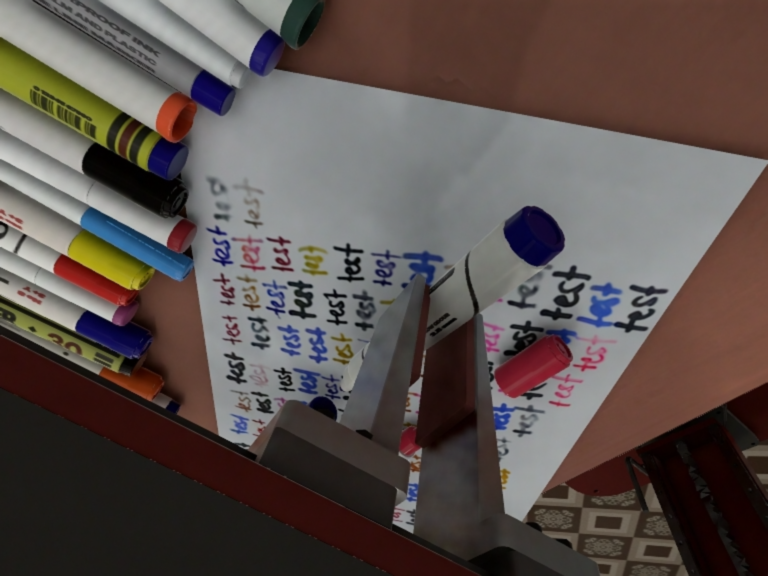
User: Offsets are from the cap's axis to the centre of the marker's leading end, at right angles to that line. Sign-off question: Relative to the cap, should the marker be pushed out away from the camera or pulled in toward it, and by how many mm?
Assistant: In toward the camera, 1.8 mm

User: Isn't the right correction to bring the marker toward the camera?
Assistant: Yes

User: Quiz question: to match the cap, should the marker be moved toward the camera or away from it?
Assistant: Toward it

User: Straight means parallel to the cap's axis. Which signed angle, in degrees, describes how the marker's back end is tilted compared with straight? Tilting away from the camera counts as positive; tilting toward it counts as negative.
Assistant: -16°

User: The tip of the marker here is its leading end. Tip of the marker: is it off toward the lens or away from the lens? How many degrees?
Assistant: Away from the lens, 16°

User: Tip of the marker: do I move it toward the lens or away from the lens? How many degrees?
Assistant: Toward the lens, 16°

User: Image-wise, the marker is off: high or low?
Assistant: High

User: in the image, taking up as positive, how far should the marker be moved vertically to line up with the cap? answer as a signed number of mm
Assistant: -3.0 mm

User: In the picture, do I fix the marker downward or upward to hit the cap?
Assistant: Fix it downward in the picture.
